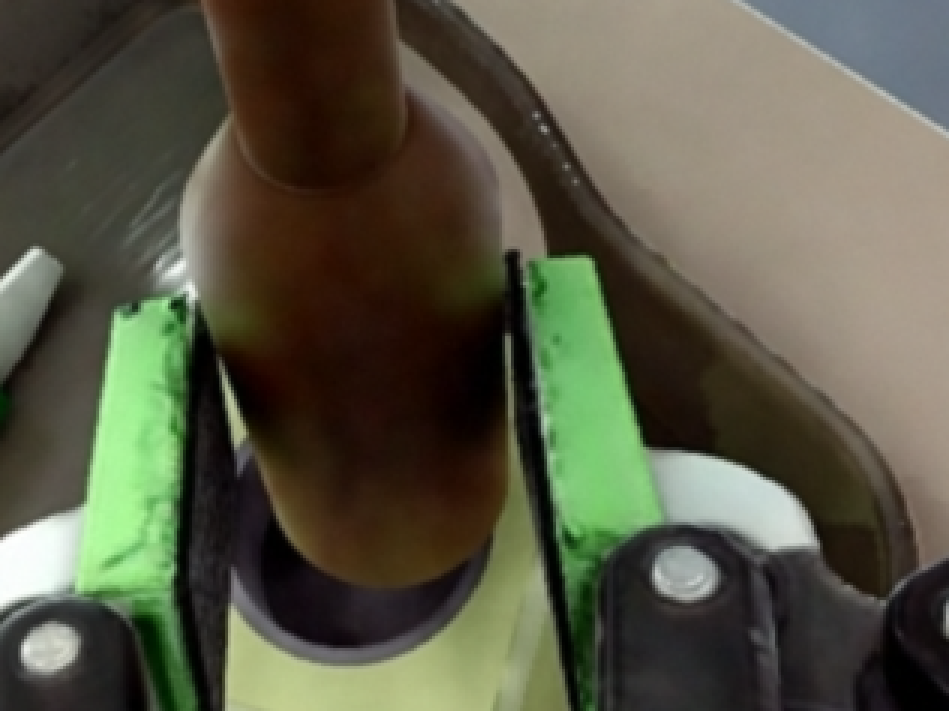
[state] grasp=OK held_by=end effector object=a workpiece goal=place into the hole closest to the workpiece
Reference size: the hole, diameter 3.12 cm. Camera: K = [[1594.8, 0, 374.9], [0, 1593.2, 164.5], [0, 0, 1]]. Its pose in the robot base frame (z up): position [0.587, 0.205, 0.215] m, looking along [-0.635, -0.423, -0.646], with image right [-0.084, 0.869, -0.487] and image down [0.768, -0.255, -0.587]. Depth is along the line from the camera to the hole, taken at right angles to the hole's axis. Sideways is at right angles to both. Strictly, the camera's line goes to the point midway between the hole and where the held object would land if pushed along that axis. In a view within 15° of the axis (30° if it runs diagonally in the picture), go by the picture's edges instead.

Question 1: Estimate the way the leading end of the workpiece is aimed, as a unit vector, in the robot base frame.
[-0.11, -0.42, -0.90]
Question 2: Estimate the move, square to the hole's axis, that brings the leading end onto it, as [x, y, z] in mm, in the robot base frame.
[2.1, -6.2, 2.0]
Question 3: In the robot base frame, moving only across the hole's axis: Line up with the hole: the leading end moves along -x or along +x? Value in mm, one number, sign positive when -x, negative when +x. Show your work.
Move right ≈ -6.7 mm, along [-0.50, 0.84, -0.22]
Move farther from the camera ≈ 1.4 mm, along [-0.84, -0.40, 0.36]
x: -6.7 × -0.5 + 1.4 × -0.84 = 2.2 mm
So: -2.2
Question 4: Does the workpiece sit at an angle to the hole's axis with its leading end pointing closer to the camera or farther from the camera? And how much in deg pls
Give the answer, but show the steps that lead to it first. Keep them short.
Leading end at (389, 471)
50 mm back along its center line: (348, 257)
If it were straight, that would be at (313, 310)
The difference has a component of 31.9 px farther from the camera
At about 10.07 px/mm, that's 31.9 / 10.07 = 3.2 mm
Its rear end leans asin(3.2 / 50) = 4° that way, so its leading end points closer to the camera
So: Closer, 4°
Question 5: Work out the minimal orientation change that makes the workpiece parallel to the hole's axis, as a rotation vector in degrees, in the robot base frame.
[3, 5, -3]
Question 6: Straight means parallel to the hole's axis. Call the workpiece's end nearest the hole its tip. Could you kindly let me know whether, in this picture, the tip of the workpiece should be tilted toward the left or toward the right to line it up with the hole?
The tip should be tilted toward the right.
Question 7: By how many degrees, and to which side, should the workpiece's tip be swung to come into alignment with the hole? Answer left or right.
6 degrees, right
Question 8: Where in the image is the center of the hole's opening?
(351, 518)
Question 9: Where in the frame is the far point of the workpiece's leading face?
(336, 377)
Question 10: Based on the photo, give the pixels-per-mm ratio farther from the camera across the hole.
7.8
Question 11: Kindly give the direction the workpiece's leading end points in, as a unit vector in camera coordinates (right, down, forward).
[0.08, 0.55, 0.83]
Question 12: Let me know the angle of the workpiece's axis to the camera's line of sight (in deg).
23°
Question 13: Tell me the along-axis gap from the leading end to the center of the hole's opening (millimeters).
13.1 mm
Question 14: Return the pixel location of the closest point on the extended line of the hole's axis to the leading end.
(333, 489)
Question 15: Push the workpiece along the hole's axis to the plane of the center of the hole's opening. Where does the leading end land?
(403, 502)
